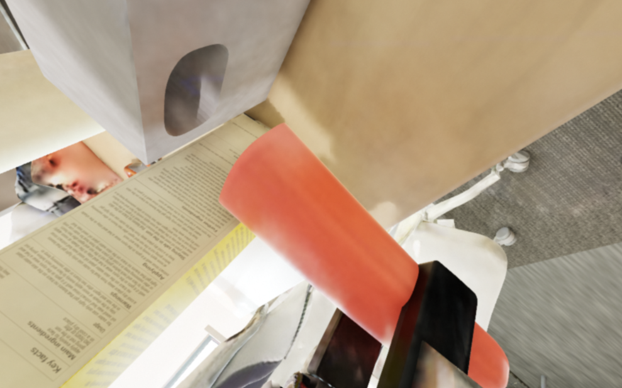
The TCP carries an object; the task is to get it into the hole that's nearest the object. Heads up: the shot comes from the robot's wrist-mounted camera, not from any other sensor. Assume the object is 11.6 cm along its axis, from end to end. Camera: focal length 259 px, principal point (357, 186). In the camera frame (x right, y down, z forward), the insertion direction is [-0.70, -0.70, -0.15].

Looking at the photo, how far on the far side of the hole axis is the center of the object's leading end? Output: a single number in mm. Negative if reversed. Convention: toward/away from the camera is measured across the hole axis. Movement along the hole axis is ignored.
-8.5

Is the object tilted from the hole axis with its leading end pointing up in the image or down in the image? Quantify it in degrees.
0 degrees
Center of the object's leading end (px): (248, 166)
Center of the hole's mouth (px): (195, 96)
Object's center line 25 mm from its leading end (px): (305, 219)
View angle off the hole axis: 64 degrees
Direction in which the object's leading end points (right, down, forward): [-0.70, -0.70, -0.15]
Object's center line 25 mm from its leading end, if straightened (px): (305, 219)
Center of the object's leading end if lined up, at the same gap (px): (262, 160)
